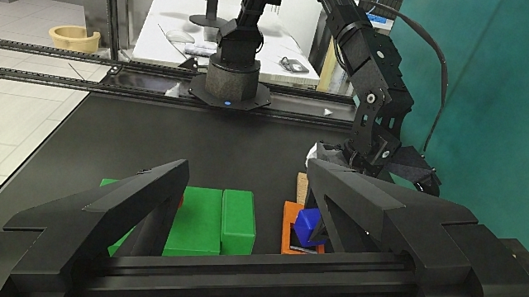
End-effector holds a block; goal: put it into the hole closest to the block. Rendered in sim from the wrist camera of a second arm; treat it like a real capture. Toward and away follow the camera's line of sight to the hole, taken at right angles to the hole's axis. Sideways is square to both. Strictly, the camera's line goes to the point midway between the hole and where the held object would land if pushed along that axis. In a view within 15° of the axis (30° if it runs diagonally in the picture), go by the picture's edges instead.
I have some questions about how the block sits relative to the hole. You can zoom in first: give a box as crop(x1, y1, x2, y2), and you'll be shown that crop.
crop(260, 197, 360, 297)
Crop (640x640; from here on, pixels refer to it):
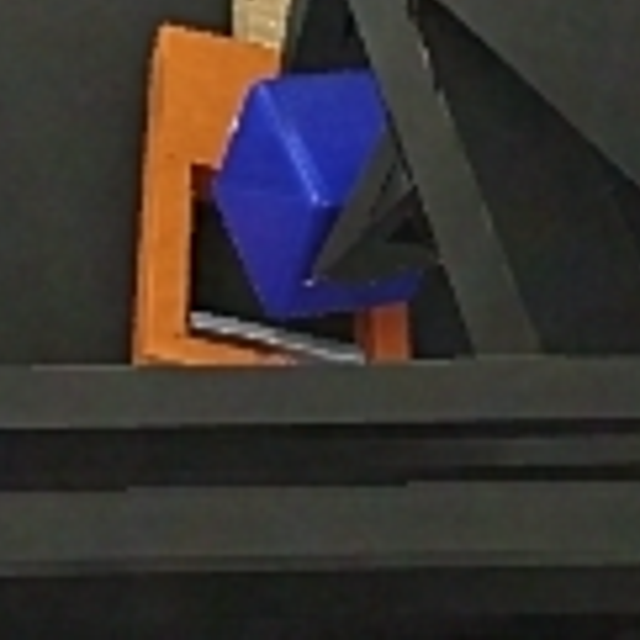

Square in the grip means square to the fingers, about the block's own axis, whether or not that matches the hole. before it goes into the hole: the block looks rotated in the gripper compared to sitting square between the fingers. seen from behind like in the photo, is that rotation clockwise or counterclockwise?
counterclockwise

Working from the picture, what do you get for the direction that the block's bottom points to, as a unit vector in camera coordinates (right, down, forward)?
[-0.21, 0.81, 0.55]

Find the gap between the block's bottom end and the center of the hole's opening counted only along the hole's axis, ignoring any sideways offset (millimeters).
5

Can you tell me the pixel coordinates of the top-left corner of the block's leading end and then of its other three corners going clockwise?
(208, 192), (344, 180), (410, 307), (267, 323)

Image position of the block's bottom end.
(307, 248)

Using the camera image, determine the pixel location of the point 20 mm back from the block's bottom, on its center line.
(331, 192)

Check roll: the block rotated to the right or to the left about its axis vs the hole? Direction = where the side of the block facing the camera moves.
Right

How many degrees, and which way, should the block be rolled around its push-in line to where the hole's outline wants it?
22° clockwise.

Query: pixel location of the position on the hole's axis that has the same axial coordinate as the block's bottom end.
(285, 249)

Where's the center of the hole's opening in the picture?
(279, 263)

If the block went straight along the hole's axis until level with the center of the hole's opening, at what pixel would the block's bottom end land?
(302, 263)

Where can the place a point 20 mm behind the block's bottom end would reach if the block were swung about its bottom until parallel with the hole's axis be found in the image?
(330, 191)
